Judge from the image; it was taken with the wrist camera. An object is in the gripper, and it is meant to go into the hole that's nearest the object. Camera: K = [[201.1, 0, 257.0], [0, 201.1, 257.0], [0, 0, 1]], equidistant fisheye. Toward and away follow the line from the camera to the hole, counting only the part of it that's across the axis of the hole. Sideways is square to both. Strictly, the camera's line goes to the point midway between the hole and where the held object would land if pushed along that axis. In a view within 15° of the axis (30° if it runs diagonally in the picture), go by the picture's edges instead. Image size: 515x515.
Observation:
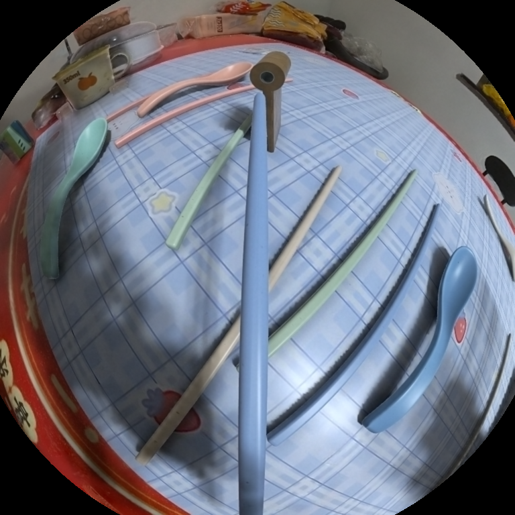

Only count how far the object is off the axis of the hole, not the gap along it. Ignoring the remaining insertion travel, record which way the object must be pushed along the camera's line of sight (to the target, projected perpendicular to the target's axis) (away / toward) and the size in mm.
Toward, 1.7 mm
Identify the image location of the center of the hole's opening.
(267, 77)
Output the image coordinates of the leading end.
(259, 94)
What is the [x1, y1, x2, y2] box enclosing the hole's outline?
[260, 71, 273, 82]
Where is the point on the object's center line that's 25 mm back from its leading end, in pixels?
(259, 119)
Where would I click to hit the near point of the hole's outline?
(270, 72)
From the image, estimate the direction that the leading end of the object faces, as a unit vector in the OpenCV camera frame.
[0.02, -0.95, 0.32]
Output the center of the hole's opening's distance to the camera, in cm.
12.7 cm
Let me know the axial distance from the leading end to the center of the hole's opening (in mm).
22.9
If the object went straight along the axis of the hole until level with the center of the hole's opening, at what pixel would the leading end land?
(268, 80)
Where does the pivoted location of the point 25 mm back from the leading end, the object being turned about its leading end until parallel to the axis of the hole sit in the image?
(247, 116)
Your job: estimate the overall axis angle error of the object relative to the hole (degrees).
11
